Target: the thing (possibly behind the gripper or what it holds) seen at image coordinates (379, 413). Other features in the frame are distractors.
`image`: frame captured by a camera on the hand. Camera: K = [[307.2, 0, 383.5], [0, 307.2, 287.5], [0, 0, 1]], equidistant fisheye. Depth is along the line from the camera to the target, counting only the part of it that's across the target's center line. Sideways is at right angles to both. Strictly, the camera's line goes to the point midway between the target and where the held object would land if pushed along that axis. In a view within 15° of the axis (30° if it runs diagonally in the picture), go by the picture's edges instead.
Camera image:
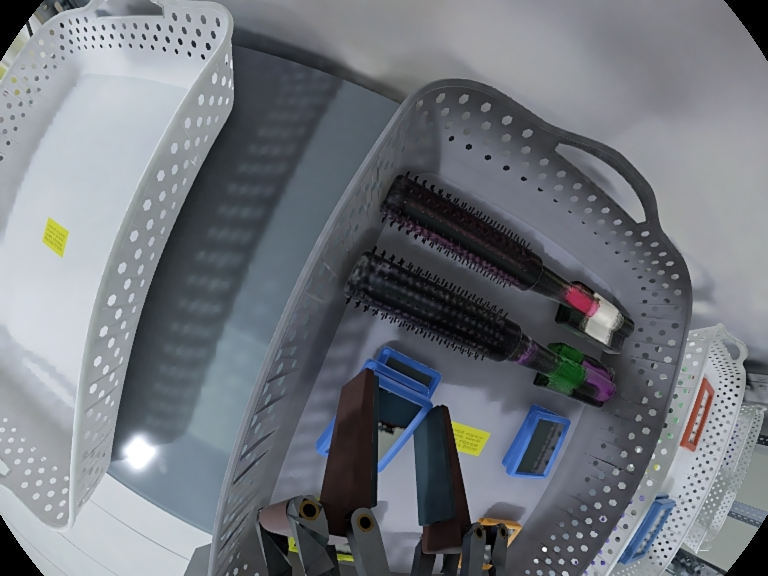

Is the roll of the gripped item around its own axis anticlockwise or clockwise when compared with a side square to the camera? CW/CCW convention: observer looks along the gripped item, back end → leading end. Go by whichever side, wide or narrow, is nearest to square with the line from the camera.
Anticlockwise
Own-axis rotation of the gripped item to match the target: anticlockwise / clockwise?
Anticlockwise
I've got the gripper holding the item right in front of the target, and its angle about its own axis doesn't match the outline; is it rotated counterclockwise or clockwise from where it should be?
It's rotated 2° clockwise from where it should be.
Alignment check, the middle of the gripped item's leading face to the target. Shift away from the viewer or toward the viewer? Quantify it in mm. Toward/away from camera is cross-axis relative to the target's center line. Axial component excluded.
3 mm away
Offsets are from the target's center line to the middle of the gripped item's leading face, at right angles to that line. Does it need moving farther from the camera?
Yes.
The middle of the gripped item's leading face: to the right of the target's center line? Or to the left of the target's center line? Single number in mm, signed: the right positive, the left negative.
-5
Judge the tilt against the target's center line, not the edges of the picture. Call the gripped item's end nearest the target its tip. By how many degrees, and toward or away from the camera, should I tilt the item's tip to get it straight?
16 degrees, away from the camera.
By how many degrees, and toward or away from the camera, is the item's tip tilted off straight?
16 degrees, toward the camera.
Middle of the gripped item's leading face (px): [372, 422]
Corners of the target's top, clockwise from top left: [371, 358], [431, 389], [386, 462], [325, 435]
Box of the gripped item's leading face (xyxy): [313, 367, 430, 466]
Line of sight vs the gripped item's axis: 40 degrees
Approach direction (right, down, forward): [-0.20, 0.05, 0.98]
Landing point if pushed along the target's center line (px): [368, 413]
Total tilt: 16 degrees
